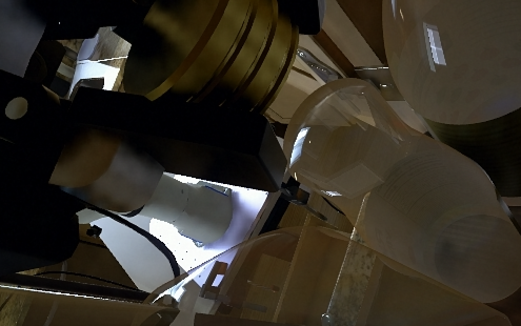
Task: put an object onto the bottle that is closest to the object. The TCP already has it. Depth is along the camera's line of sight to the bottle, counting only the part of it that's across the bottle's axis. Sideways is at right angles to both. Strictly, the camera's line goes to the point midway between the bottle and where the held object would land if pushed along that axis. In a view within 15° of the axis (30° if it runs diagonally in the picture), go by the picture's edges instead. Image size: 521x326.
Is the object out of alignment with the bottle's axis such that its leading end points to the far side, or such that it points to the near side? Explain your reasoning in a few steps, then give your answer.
If it were straight, the object would be seen about 57° from end-on
It's seen about 63° from end-on
Its rear end leans 63 - 57 = 6° to the far side, so its leading end points to the near side
Final answer: Near side

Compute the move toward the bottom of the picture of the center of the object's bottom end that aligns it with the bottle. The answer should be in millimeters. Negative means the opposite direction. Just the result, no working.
-3.3

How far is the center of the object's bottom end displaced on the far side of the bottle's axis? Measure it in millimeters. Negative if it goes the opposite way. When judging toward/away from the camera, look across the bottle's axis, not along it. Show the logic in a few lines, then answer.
Leading end at (239, 75), bottle at (329, 131)
Gap along the axis ≈ 30.1 mm
Pushed straight on, it lands at (314, 135)
Its miss has a component of 9.5 px to the far side
Scale that way ≈ 2.65 px/mm
Offset = 9.5 / 2.65 = 3.6 mm
Final answer: +3.6
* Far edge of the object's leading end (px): (214, 54)
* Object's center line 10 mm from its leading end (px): (203, 47)
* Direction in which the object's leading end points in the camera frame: [0.63, 0.34, 0.70]
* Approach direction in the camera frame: [0.58, 0.29, 0.76]
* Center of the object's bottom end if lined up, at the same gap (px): (256, 69)
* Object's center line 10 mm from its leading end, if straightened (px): (204, 48)
